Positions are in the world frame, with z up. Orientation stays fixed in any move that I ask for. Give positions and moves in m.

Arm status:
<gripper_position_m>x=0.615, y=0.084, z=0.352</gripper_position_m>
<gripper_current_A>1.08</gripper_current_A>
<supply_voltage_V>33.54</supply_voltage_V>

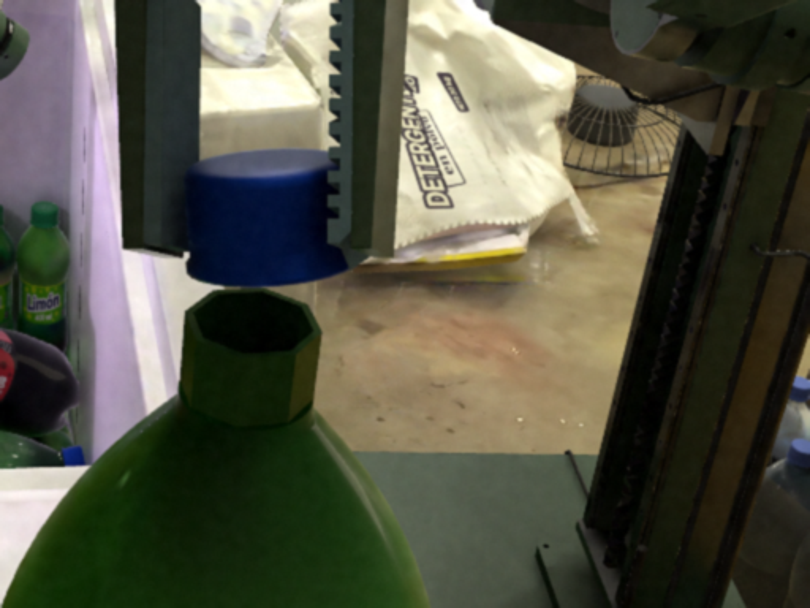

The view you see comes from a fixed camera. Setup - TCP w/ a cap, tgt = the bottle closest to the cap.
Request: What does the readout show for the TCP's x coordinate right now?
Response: 0.615 m
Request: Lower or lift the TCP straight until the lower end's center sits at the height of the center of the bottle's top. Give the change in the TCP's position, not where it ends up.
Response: x=0.000, y=0.000, z=-0.012
